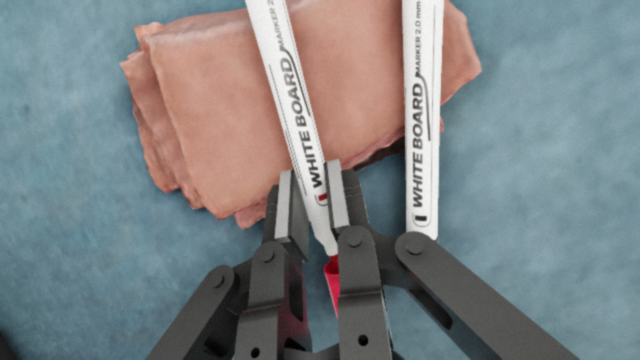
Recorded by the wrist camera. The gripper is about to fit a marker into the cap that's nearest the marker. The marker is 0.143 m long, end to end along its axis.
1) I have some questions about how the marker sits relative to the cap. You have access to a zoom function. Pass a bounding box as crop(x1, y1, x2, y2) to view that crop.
crop(290, 200, 390, 300)
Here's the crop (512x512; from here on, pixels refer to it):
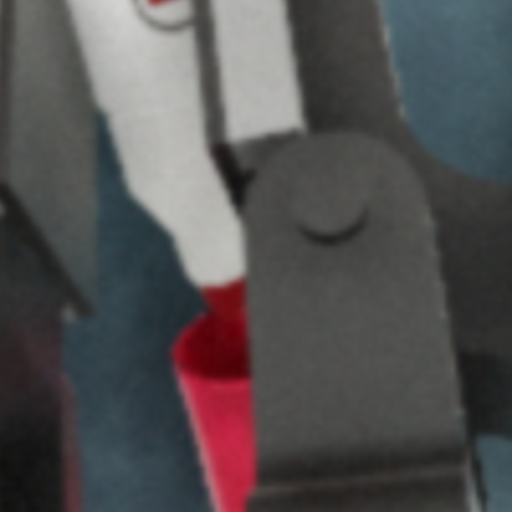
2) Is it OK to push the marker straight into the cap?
Yes. It's lined up and straight, so push it straight in.
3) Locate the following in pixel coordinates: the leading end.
(233, 318)
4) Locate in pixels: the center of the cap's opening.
(242, 339)
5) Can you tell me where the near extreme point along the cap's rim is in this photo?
(253, 377)
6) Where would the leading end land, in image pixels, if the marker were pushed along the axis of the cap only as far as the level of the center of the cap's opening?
(242, 351)
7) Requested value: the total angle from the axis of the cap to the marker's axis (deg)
1
